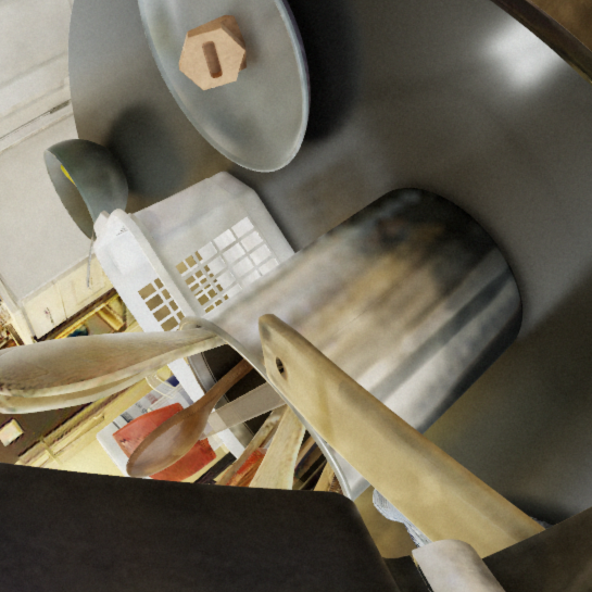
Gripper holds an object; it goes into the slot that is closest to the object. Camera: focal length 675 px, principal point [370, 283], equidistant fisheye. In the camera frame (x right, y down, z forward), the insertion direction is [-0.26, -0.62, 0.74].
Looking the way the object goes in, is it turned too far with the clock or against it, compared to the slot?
With it
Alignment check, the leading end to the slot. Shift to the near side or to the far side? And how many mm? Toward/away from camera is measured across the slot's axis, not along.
far side, 0.7 mm
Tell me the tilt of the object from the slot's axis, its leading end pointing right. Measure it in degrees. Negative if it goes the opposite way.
-16
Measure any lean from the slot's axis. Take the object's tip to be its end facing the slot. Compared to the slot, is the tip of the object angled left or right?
Left.
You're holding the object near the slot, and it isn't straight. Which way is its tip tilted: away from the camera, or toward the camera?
away
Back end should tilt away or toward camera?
away
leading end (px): [268, 344]
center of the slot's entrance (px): [212, 59]
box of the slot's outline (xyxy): [200, 39, 223, 79]
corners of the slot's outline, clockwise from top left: [200, 43], [213, 39], [223, 76], [211, 79]
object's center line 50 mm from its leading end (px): [334, 411]
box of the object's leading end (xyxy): [256, 312, 279, 375]
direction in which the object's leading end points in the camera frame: [-0.49, -0.29, 0.82]
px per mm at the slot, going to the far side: 1.3
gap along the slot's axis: 282.4 mm
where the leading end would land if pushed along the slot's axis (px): [212, 58]
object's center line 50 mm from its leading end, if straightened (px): [295, 463]
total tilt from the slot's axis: 23 deg
